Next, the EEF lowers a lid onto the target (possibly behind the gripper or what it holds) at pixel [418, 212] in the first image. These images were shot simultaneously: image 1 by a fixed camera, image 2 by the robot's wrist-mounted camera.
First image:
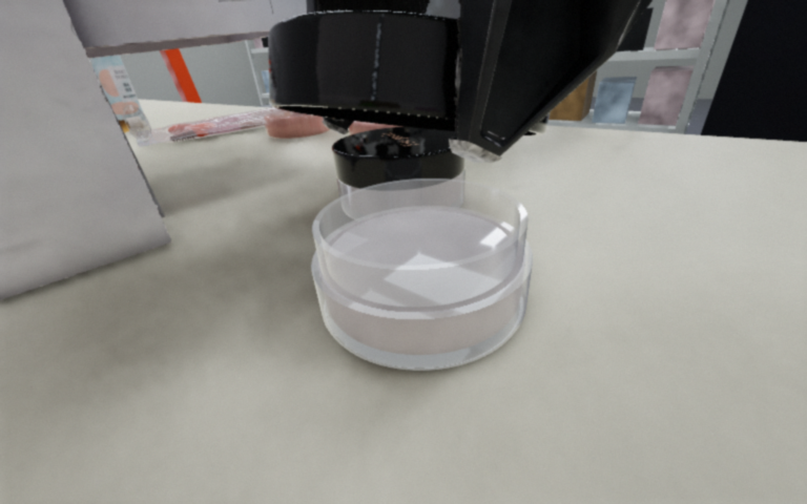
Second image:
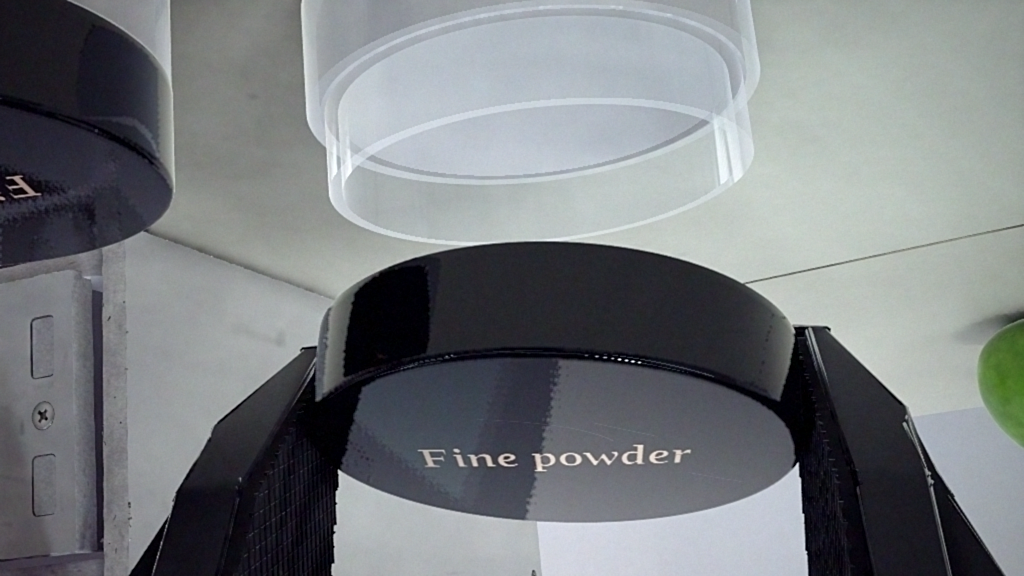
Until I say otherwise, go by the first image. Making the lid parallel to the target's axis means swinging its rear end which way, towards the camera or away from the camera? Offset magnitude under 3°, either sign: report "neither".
towards
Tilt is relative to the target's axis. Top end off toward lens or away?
away
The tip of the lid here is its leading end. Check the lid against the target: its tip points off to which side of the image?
Left
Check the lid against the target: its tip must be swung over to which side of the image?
Right
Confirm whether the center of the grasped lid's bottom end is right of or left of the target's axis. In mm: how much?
1 mm left
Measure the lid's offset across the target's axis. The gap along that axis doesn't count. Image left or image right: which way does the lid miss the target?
Image left
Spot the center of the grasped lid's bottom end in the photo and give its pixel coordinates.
[408, 122]
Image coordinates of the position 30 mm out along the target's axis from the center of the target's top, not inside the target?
[410, 64]
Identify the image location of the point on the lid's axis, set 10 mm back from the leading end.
[413, 67]
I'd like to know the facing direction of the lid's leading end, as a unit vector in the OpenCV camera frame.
[-0.10, 0.95, 0.31]
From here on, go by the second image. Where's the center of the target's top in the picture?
[541, 184]
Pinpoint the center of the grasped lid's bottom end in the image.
[556, 356]
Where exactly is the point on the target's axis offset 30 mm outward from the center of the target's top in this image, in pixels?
[568, 447]
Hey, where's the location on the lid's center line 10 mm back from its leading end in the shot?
[553, 441]
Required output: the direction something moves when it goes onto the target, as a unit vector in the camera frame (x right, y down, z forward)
[-0.09, -0.97, 0.24]
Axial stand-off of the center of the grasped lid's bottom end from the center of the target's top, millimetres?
20 mm
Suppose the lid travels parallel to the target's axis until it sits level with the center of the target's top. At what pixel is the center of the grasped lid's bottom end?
[539, 187]
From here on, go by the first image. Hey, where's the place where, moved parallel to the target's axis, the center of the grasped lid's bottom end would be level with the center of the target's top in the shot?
[413, 213]
